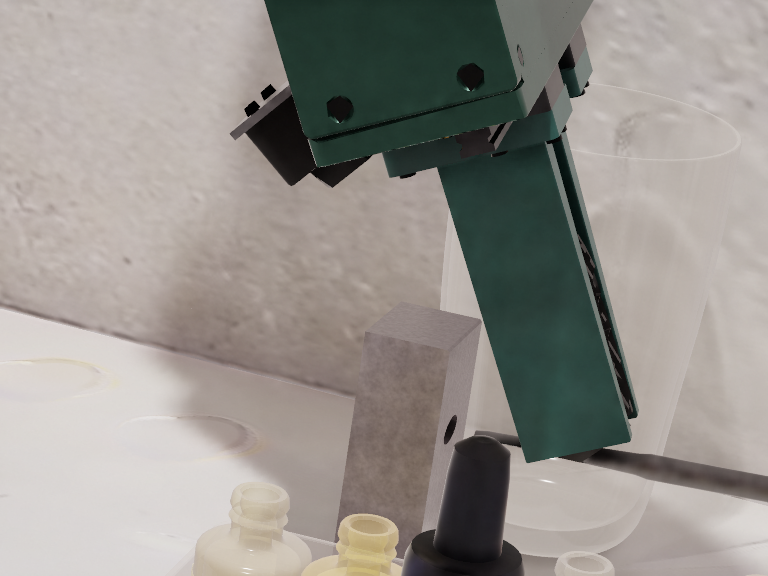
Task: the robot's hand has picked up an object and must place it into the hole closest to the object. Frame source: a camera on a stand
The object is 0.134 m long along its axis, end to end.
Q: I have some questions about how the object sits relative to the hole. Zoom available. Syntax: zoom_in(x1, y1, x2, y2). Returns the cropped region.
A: zoom_in(400, 360, 510, 470)
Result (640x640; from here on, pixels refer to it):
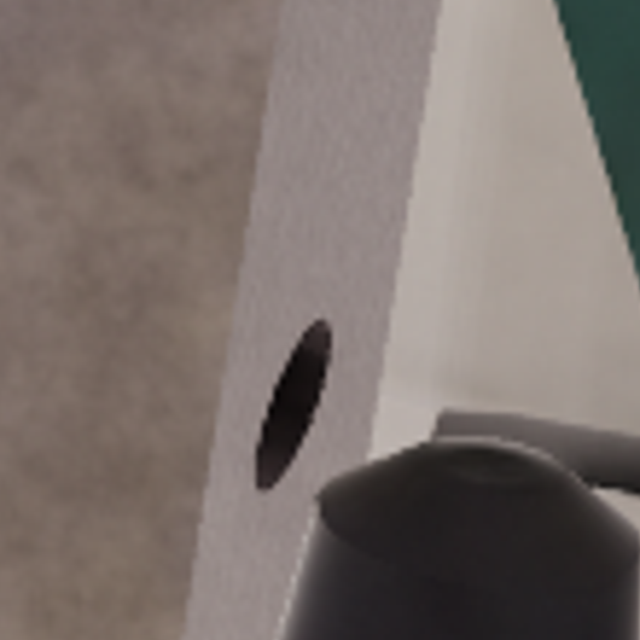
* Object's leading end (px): [435, 428]
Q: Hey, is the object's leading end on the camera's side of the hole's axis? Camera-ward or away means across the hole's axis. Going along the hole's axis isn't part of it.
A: Yes
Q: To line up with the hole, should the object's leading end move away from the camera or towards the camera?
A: Away
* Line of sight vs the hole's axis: 78°
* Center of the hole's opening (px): [293, 405]
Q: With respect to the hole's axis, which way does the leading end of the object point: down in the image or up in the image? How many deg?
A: Down, 3°
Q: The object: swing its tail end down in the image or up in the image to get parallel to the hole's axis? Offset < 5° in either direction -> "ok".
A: ok
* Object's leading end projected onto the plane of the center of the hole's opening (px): [271, 389]
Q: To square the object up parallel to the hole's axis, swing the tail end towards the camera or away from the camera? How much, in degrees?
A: Towards, 6°
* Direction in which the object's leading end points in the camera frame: [-0.97, -0.18, 0.13]
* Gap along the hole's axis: 0.68 cm
